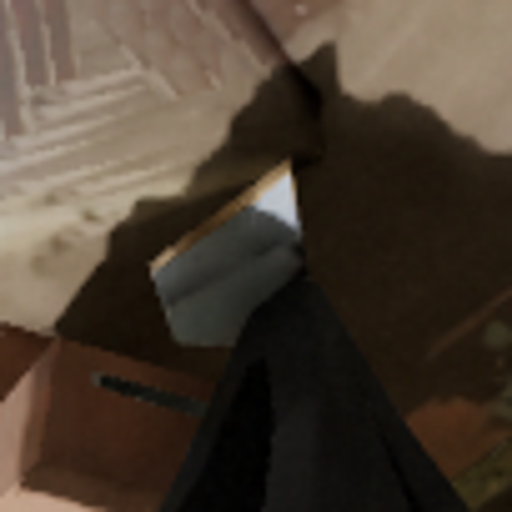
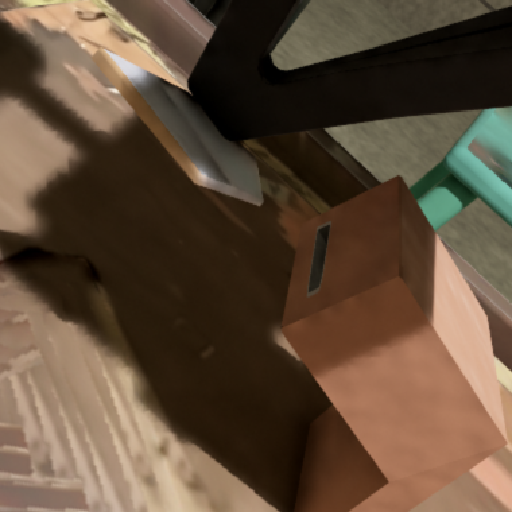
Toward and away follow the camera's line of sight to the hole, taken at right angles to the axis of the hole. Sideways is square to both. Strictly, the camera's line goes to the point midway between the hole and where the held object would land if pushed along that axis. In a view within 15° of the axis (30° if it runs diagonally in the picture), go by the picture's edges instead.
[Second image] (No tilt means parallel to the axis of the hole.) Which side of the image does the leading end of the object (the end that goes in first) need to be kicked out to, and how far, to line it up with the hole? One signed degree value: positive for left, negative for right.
14°
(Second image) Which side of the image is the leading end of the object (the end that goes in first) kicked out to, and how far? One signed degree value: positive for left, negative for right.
-14°
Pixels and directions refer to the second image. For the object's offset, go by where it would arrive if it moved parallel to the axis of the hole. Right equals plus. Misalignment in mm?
-2.4 mm
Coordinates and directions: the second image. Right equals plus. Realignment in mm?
2.4 mm
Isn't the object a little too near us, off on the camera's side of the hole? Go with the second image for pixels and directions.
Yes
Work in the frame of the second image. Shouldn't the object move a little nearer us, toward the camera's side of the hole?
No
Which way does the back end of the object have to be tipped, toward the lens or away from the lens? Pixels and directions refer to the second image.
Away from the lens
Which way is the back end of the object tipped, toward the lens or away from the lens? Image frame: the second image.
Toward the lens
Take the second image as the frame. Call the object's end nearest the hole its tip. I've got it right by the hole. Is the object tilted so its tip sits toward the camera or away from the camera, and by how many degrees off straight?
Tip away from the camera, 4°
